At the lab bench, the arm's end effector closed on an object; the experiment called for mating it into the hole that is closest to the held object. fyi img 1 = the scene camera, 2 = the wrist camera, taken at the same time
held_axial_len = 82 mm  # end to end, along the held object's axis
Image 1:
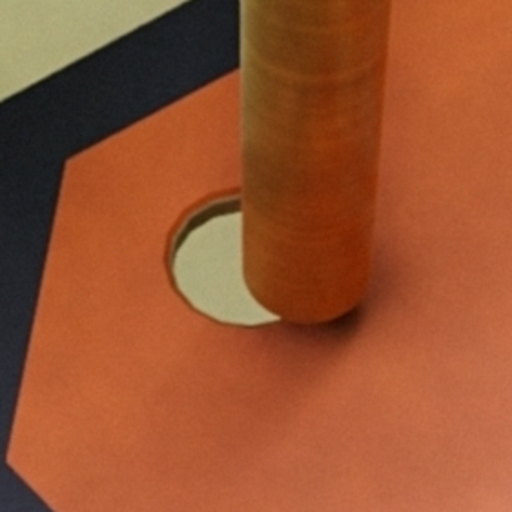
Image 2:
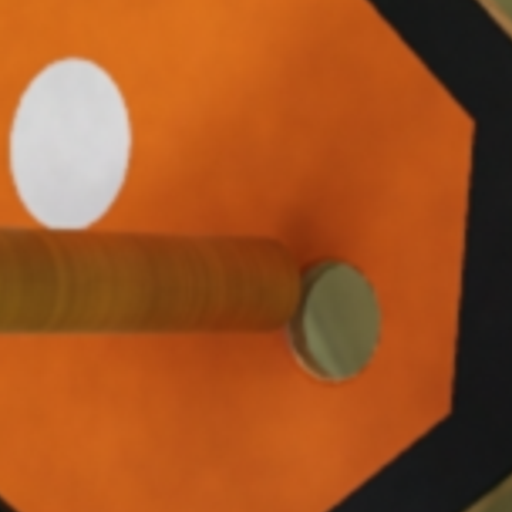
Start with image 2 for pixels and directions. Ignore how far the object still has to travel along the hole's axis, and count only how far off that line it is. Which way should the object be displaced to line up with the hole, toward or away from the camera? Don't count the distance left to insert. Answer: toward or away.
toward

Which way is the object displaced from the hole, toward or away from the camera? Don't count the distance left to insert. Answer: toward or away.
away

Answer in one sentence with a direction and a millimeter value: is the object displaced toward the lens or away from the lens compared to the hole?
It is displaced 3.8 mm away from the lens.

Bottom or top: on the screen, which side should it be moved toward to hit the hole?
bottom
